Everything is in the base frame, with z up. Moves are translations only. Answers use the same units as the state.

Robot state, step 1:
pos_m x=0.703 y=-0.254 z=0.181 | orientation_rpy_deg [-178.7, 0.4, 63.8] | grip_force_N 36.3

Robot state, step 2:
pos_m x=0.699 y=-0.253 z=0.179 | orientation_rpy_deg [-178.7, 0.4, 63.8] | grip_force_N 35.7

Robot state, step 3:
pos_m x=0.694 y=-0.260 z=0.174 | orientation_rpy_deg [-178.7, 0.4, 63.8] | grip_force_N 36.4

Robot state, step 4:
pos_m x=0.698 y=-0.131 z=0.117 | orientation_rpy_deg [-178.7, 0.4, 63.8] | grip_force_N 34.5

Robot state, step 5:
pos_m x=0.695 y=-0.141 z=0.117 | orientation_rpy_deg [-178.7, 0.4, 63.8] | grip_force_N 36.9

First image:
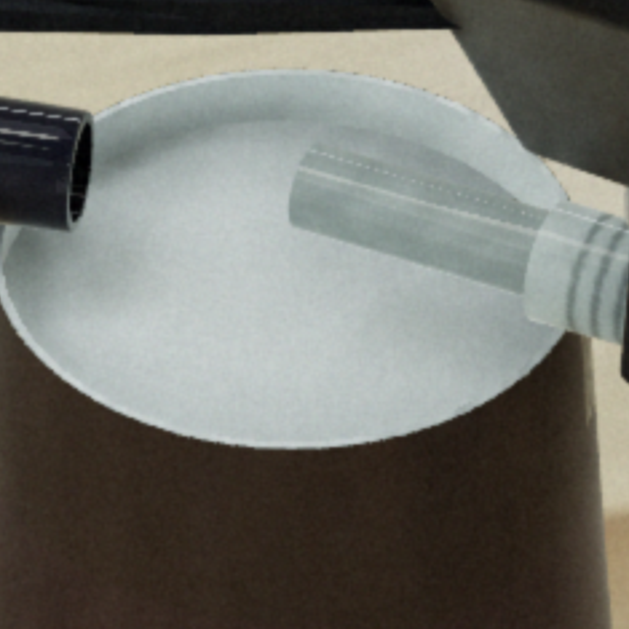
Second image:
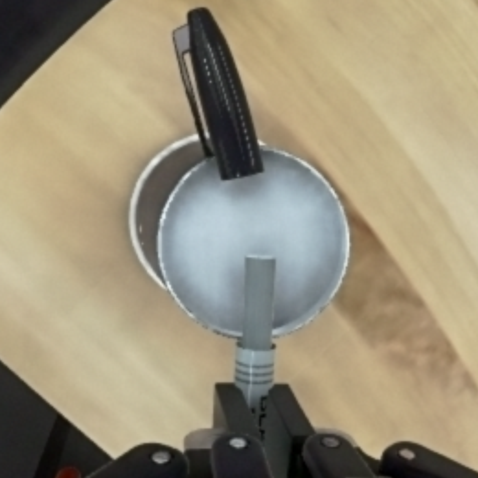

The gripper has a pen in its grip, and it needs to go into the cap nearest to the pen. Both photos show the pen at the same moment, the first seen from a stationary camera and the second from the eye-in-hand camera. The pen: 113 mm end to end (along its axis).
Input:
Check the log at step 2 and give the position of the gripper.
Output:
x=0.699 y=-0.253 z=0.179
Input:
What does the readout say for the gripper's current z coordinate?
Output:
0.117
